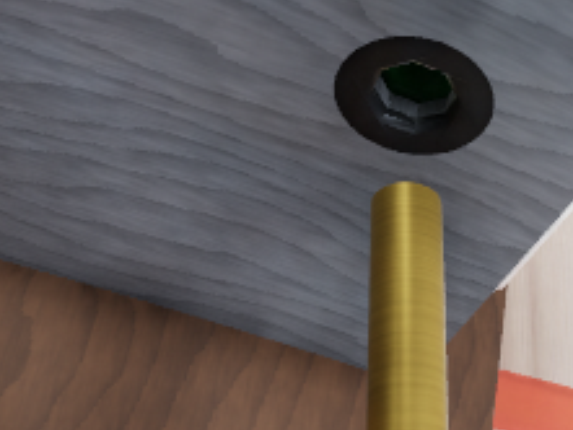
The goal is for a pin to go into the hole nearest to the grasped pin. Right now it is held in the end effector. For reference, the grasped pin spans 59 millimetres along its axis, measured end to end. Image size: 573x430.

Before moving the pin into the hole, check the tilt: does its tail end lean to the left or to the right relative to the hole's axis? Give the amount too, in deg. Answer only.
Right, 9.6°
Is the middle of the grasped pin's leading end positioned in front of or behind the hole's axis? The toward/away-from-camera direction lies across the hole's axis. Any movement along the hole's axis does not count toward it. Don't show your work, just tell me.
Behind
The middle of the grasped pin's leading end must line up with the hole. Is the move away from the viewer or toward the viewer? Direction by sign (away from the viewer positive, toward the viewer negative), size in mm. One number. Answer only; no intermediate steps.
-8
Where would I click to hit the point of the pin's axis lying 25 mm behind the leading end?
x=407, y=397
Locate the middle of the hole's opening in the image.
x=414, y=98
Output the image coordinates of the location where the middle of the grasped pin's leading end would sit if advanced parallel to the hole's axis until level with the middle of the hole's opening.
x=416, y=150
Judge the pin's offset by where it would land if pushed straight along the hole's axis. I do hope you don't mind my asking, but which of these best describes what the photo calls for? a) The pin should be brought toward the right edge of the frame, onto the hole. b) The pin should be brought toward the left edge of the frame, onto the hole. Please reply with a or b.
b
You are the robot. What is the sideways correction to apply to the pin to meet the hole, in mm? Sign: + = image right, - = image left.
-2 mm
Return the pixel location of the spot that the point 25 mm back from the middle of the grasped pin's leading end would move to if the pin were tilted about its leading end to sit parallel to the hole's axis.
x=366, y=387
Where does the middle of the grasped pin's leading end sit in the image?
x=406, y=200
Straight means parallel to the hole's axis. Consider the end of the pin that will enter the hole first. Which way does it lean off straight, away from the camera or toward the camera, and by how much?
Toward the camera, 2.2°
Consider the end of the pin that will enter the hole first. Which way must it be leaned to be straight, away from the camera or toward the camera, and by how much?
Away from the camera, 2.2°
